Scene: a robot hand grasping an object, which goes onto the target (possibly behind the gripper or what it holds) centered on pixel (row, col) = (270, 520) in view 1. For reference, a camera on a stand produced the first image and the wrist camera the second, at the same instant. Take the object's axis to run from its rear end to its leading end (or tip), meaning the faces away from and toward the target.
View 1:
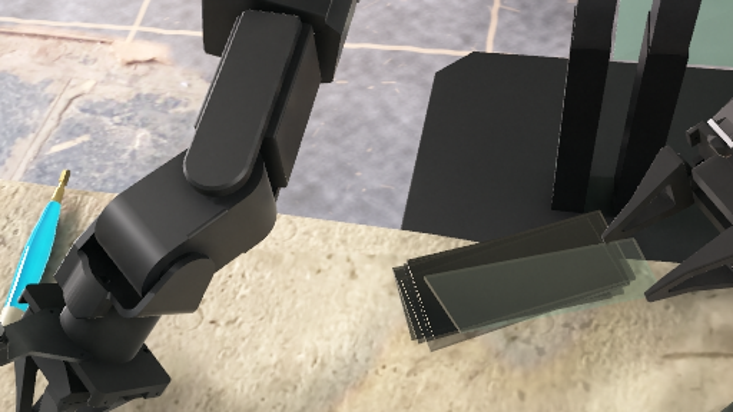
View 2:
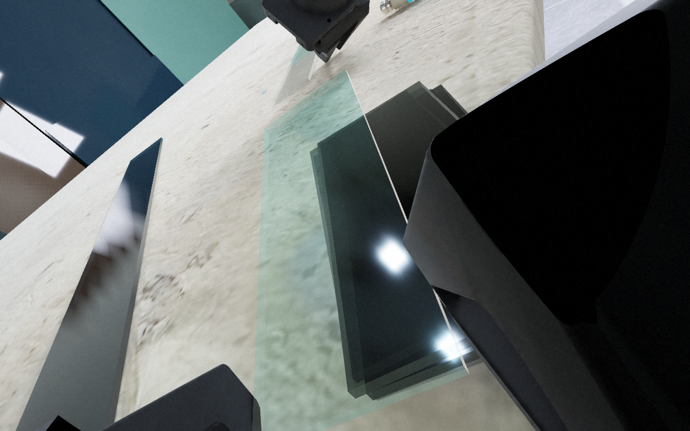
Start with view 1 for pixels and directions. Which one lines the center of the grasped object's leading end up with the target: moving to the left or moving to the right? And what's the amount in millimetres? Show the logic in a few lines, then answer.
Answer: Leading end at (542, 286), target at (520, 270)
Gap along the axis ≈ 13.6 mm
Pushed straight on, it lands at (540, 296)
Its miss has a component of 23.3 px to the right
Scale that way ≈ 1.4 px/mm
Offset = 23.3 / 1.4 = 16.6 mm
So: 16.6 mm left
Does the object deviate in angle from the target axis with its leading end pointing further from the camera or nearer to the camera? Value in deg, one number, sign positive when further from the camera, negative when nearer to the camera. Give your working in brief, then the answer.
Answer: Leading end at (542, 286)
10 mm back along its center line: (544, 278)
If it were straight, that would be at (542, 279)
The difference has a component of 0.9 px further from the camera
At about 1.22 px/mm, that's 0.9 / 1.22 = 0.7 mm
Its rear end leans asin(0.7 / 10) = 4° that way, so its leading end points nearer to the camera
So: -4
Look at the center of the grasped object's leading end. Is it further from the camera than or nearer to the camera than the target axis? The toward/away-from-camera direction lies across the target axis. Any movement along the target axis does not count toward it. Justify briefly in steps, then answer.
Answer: View 1: leading end at (542, 286), target at (520, 270)
View 2: leading end at (322, 190), target at (397, 176)
Let g be the gap along the axis, d the offset away from view 1's camera, and s the offset to the right in view 1
s ≈ 16.7 mm
In view 1 it looks -9.9 mm out along the axis: 0.53 g + 0.85 d - 0.02 s = -9.9
In view 2 it looks 9.3 mm out along the axis: 0.87 g - 0.24 d - 0.43 s = 9.3
Solving: g = 13.5 mm, d = -19.7 mm
So: nearer
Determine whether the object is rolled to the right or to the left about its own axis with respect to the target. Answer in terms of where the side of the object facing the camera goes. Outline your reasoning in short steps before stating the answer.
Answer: Across its leading end, its midline runs from (433, 307) to (646, 267)
Matched to the target, that would run from (435, 310) to (644, 263)
So it's rolled about 2° to the left
So: left
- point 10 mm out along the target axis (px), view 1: (520, 263)
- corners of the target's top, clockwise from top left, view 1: (407, 264), (599, 209), (637, 277), (433, 337)
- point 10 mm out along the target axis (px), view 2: (385, 155)
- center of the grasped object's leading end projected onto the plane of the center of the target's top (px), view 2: (342, 217)
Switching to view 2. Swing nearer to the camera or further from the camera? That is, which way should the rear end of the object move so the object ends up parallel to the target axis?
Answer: further
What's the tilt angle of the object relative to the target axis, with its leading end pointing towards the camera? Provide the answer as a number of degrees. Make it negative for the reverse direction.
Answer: -7
